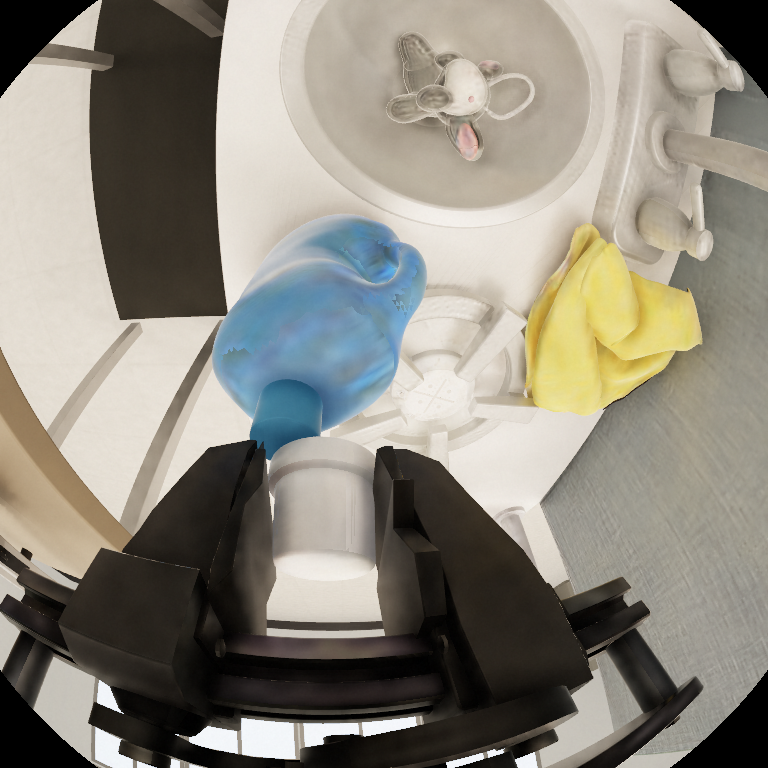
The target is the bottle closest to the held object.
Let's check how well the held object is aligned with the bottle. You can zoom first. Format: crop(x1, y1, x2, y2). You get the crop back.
crop(160, 400, 390, 630)
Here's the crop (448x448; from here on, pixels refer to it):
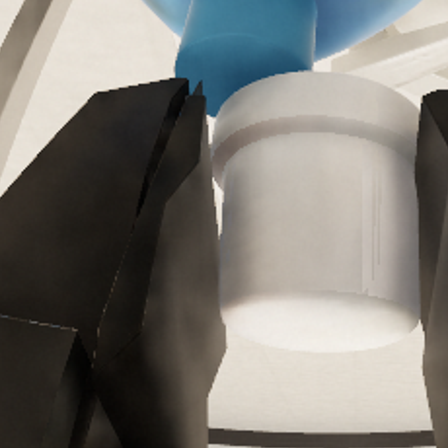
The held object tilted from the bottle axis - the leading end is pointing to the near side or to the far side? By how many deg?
Near side, 2 deg
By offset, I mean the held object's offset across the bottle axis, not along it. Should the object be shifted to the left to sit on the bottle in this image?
Yes
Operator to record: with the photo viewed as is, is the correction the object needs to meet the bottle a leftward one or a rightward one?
Leftward
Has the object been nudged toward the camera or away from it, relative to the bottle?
Away from it
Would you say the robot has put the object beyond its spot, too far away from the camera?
Yes
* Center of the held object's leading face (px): [322, 137]
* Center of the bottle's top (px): [241, 85]
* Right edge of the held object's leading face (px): [427, 145]
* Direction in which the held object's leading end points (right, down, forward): [-0.08, -0.65, 0.75]
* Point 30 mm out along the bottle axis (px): [211, 355]
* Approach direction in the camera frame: [-0.09, -0.63, 0.77]
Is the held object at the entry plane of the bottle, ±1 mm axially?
Yes
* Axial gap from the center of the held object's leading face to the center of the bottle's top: 0.5 mm
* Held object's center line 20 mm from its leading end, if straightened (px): [319, 295]
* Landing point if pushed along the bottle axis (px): [322, 133]
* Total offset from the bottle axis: 12.2 mm
